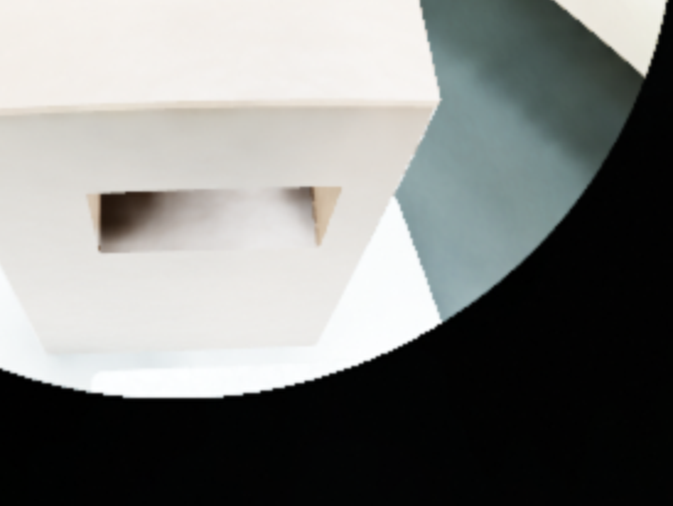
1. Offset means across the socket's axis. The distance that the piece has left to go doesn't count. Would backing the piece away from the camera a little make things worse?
No

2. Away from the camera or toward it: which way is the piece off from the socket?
toward

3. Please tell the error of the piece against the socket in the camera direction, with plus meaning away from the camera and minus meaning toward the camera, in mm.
-3.4 mm

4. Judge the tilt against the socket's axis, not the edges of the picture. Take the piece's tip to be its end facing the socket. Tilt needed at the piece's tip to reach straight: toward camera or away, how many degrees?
Toward, 7.9°
